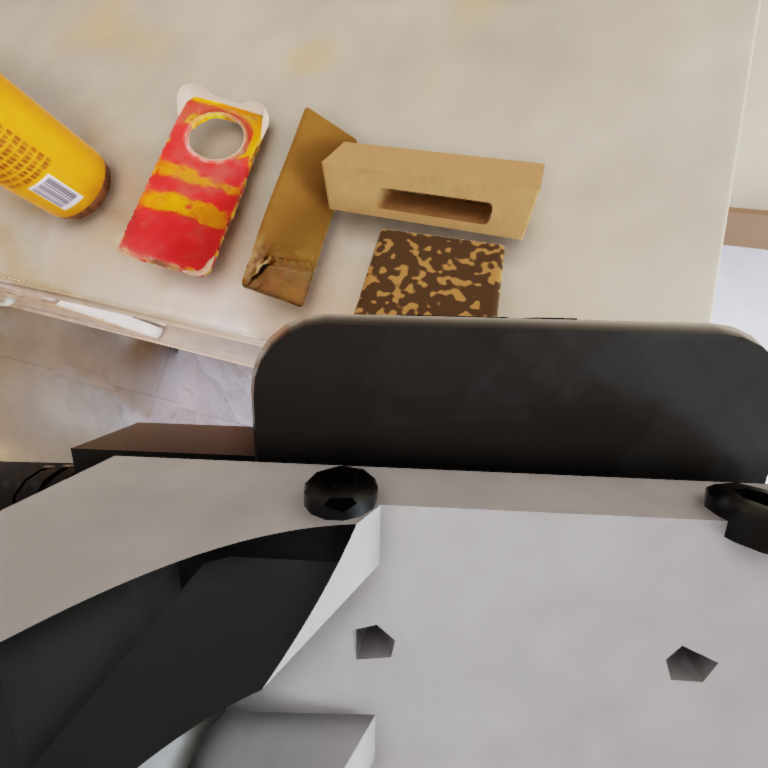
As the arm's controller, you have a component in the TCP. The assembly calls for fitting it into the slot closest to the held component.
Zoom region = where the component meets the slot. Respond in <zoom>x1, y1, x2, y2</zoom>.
<zoom>320, 150, 630, 460</zoom>
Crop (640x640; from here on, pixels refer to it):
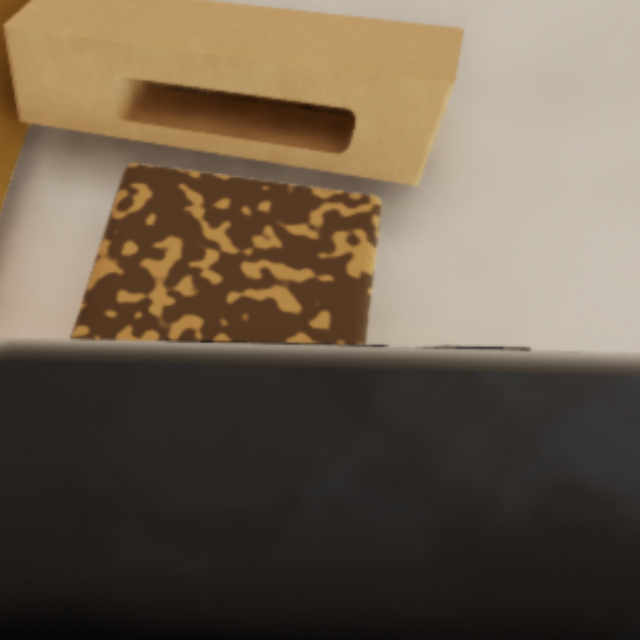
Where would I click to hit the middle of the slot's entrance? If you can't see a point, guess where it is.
x=228, y=114
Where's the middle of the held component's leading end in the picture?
x=250, y=189
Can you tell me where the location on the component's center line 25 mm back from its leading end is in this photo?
x=235, y=253
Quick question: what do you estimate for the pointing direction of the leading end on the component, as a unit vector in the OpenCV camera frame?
[0.23, -0.91, 0.36]
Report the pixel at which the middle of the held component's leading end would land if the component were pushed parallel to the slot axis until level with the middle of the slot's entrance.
x=270, y=145
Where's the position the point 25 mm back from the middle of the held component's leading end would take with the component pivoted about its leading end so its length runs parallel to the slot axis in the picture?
x=228, y=236
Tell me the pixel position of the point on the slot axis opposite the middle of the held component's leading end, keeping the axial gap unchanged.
x=204, y=156
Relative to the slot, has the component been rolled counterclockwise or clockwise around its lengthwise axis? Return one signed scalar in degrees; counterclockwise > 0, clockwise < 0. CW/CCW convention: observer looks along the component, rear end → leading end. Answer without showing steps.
-3
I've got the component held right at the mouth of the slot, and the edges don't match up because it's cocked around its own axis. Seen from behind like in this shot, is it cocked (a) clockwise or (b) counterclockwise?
a
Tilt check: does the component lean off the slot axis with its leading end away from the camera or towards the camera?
Towards
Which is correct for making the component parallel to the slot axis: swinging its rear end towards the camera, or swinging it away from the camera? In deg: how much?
10° towards
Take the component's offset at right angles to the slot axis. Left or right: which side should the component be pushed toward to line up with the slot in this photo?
left
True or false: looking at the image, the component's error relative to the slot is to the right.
True
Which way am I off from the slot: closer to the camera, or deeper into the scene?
Deeper into the scene.
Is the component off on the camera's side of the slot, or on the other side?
the other side
